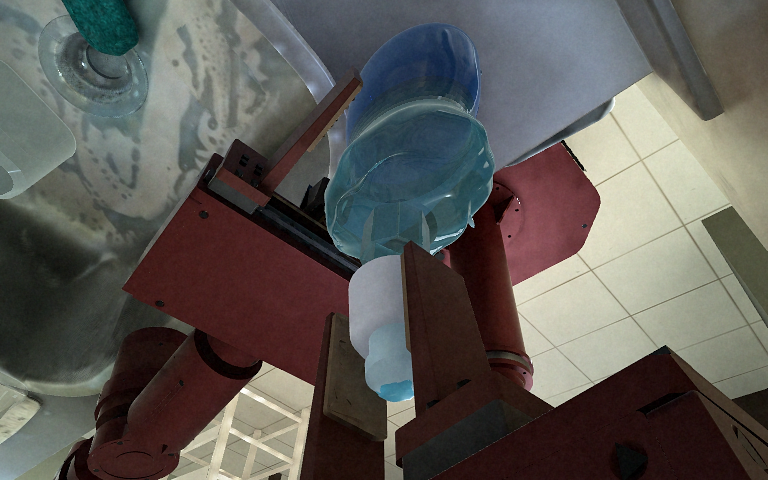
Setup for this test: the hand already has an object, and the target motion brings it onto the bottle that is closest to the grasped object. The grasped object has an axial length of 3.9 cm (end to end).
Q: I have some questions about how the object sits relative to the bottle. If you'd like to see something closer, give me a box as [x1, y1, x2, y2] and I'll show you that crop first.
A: [280, 170, 500, 390]
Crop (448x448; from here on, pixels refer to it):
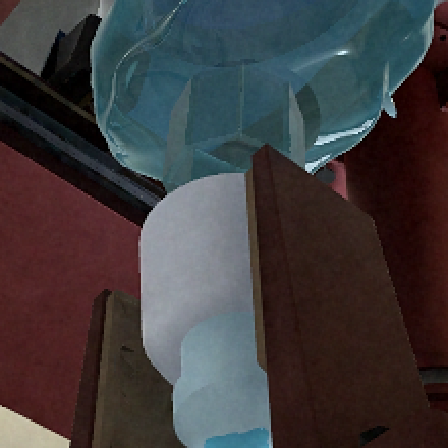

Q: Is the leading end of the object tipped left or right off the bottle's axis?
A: left

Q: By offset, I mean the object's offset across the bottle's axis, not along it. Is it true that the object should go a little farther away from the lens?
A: No

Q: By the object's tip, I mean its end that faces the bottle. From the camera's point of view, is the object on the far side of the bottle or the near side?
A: The far side

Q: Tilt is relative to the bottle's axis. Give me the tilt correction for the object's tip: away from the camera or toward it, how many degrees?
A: Toward the camera, 1.9°

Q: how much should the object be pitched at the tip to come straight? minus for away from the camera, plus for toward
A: +1.9°
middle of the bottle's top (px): (233, 187)
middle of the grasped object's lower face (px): (230, 242)
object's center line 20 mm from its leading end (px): (241, 333)
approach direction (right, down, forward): [0.06, -0.65, 0.76]
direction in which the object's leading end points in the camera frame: [-0.07, -0.63, 0.78]
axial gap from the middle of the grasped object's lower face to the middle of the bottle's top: 11.8 mm
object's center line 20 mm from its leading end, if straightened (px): (225, 336)
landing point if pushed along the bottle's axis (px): (233, 194)
